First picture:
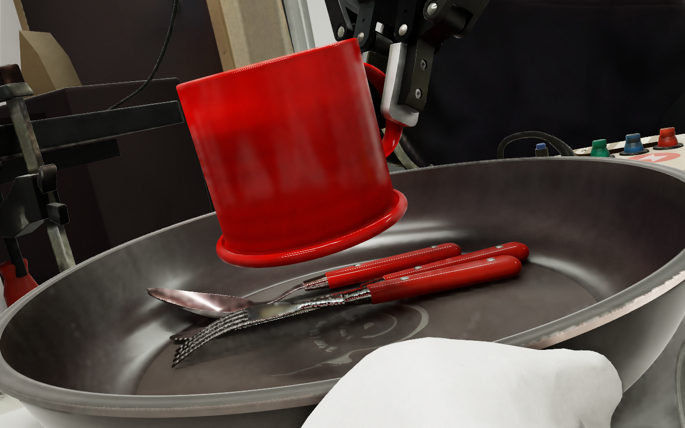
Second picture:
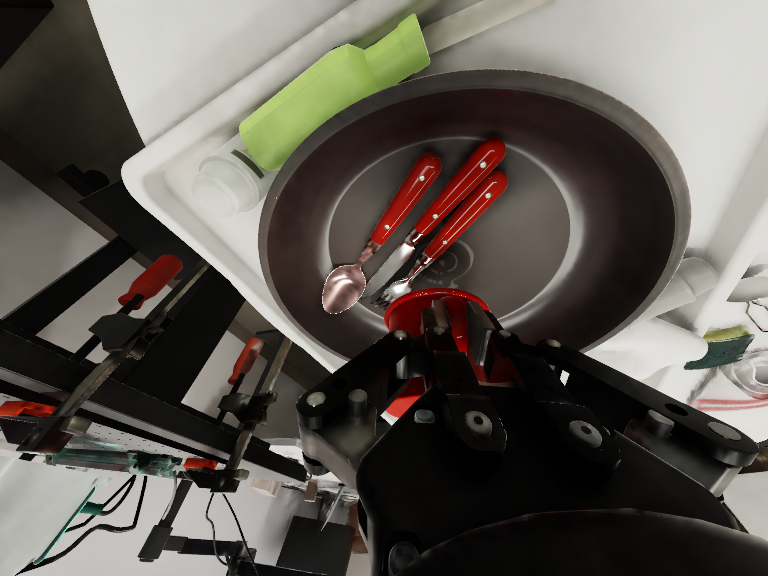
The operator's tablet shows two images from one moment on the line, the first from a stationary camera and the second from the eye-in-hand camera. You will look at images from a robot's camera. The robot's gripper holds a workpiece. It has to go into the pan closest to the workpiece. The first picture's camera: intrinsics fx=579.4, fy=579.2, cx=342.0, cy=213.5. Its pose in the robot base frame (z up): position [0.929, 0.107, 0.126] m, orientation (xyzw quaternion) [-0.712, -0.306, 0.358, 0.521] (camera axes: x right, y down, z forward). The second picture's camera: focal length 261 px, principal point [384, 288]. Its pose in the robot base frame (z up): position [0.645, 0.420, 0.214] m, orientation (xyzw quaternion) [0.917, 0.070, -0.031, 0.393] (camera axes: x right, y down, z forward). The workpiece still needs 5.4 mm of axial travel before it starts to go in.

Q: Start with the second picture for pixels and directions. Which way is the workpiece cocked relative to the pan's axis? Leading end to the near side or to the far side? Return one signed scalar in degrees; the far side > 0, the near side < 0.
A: -6.1

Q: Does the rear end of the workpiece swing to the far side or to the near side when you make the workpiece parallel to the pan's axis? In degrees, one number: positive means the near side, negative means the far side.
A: 6.1

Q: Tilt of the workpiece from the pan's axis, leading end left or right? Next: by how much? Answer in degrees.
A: left, 0.8°

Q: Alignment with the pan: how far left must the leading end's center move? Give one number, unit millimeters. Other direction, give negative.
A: -5

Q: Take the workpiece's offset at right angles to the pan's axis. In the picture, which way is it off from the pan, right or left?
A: left

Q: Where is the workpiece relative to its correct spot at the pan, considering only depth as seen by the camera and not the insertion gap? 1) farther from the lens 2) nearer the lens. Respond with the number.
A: 1

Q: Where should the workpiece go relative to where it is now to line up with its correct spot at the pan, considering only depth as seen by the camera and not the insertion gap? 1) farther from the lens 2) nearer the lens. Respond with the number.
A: 2

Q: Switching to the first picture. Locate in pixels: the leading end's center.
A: [313, 228]

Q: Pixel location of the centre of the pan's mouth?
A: [341, 230]

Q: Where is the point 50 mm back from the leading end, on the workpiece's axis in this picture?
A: [284, 126]

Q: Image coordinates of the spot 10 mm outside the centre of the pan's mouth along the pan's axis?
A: [337, 211]

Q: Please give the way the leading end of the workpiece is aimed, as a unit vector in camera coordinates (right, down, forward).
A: [0.25, 0.93, 0.29]

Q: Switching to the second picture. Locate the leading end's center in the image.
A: [435, 317]

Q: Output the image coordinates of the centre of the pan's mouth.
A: [441, 303]

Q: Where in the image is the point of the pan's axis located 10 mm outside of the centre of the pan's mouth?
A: [441, 312]

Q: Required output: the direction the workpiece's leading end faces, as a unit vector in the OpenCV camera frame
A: [0.08, -0.78, 0.61]

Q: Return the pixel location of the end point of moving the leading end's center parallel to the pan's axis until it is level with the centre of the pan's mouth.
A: [435, 312]

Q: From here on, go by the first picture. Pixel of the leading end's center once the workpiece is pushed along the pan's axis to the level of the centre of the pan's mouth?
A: [316, 239]
